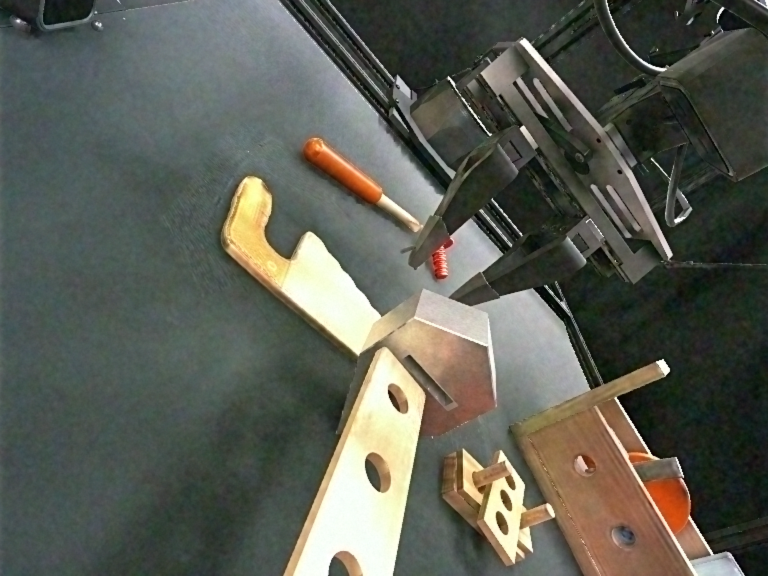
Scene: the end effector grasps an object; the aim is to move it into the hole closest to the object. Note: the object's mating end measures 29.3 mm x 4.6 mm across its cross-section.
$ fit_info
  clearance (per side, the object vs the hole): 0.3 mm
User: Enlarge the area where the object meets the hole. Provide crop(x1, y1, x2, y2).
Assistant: crop(220, 226, 570, 576)
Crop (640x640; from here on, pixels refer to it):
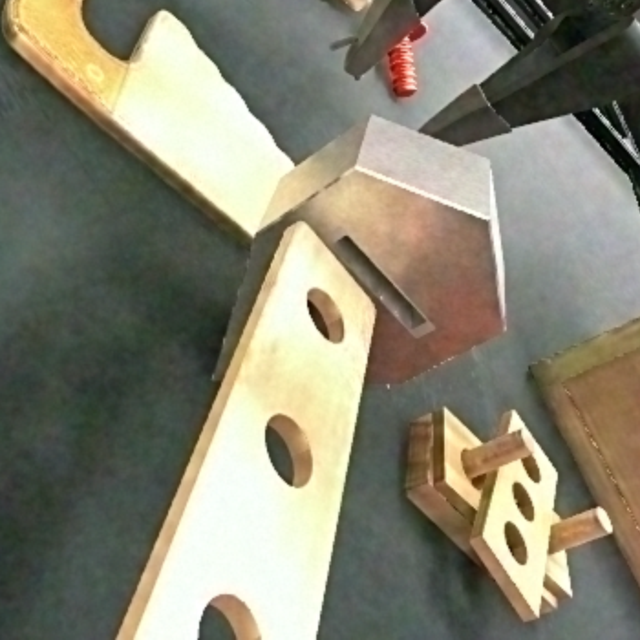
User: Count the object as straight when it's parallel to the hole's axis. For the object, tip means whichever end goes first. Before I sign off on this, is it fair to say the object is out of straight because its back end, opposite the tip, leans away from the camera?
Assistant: No
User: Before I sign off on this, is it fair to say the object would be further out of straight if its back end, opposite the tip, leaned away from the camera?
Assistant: No
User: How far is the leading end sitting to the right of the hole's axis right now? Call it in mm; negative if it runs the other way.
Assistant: -11.7
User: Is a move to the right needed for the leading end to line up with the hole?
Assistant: yes
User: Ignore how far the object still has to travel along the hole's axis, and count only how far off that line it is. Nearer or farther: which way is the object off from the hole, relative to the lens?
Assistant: Nearer
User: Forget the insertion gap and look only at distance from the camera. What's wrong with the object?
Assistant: Too close to the camera.
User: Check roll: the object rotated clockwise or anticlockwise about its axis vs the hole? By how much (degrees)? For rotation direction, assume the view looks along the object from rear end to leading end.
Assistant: 2 degrees clockwise
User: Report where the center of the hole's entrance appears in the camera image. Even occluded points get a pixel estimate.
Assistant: (379, 283)
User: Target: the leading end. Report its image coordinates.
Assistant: (332, 266)
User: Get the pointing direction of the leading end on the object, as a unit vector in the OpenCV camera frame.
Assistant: [0.19, -0.38, 0.90]
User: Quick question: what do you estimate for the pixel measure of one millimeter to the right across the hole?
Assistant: 4.3
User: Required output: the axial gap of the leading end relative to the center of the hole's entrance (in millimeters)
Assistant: 2.3
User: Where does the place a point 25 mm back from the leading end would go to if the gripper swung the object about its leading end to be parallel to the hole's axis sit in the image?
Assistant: (311, 338)
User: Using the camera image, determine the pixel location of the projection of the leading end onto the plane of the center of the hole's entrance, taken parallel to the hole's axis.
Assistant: (334, 260)
